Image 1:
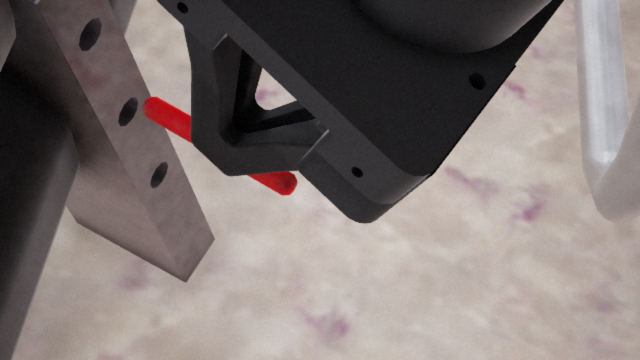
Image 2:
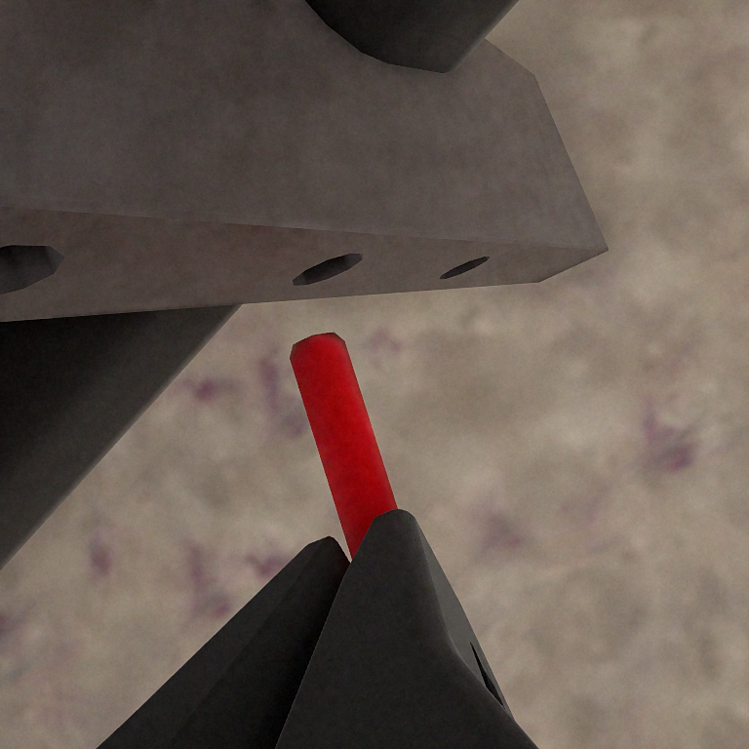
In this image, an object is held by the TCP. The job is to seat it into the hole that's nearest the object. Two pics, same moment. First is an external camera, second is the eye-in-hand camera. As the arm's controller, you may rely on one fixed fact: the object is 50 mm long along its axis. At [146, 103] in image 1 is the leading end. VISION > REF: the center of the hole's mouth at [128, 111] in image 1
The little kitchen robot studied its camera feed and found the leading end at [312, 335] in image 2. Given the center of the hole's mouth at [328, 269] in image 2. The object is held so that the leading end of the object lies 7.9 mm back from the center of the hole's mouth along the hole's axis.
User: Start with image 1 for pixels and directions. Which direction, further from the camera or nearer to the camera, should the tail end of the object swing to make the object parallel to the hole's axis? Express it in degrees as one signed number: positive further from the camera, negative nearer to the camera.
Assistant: +3
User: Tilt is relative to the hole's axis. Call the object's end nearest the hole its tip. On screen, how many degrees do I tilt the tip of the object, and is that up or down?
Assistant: 2°, down
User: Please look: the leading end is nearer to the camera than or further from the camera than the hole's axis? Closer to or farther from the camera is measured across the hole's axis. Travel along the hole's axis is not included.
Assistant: Nearer
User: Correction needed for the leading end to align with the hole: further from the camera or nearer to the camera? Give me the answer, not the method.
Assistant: Further
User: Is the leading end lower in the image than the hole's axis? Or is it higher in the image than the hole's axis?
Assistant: Higher
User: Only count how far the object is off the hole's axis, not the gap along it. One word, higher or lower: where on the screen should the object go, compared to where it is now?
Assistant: lower
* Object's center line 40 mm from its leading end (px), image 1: [264, 171]
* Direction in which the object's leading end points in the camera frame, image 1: [-0.82, -0.46, 0.35]
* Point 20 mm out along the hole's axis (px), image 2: [390, 427]
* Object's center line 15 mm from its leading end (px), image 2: [355, 471]
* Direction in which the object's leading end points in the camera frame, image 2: [-0.30, -0.95, 0.07]
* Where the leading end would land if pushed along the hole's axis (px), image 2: [285, 265]
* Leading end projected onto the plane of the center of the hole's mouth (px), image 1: [122, 91]
